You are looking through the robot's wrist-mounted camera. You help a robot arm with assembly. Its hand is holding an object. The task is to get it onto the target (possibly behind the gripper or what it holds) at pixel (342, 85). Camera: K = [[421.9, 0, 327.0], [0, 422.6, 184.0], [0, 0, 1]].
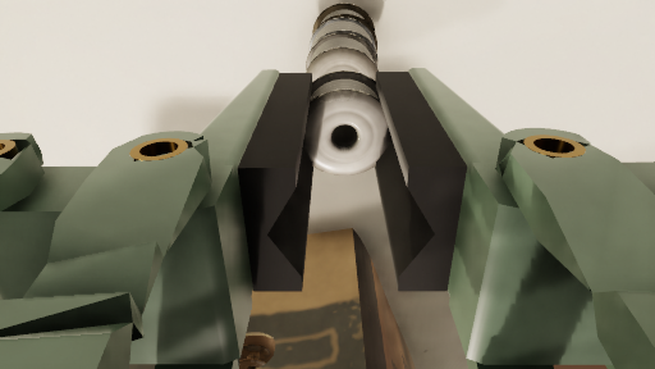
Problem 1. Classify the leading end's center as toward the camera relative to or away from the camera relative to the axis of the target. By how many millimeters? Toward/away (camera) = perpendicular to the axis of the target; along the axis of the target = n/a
toward, 4.2 mm
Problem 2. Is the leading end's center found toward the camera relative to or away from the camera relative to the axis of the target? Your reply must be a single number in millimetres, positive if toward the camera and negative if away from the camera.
+4.2
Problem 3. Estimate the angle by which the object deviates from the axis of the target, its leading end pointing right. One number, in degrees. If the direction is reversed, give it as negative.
0
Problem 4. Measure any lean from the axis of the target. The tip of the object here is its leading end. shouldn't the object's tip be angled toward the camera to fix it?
yes
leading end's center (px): (343, 112)
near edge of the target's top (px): (340, 48)
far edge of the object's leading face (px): (345, 150)
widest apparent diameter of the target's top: 76 px
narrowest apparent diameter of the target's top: 69 px
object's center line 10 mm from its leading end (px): (344, 133)
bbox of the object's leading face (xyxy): [298, 69, 388, 150]
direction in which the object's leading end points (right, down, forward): [0.01, -0.60, 0.80]
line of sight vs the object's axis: 27 degrees
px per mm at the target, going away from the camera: 3.1
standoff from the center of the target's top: 21.5 mm
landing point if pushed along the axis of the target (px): (341, 71)
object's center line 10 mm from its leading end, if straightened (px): (344, 136)
